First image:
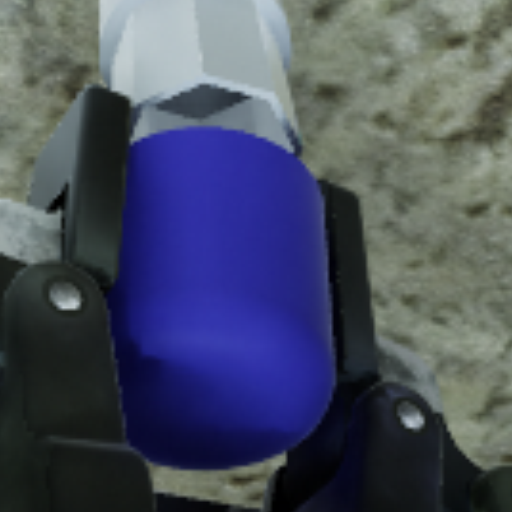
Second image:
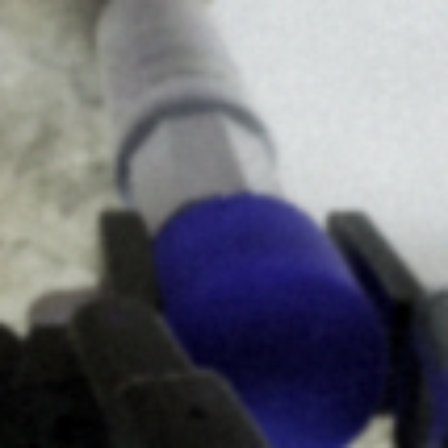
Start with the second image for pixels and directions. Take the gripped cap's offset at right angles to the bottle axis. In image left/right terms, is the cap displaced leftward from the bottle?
No
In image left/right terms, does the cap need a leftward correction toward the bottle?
Yes
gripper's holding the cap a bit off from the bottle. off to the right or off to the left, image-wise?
to the right
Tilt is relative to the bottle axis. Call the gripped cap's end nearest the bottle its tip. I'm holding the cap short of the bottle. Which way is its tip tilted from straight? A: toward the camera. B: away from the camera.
B
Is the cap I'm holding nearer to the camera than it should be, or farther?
It's nearer than it should be.
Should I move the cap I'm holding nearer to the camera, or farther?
I should move it farther.
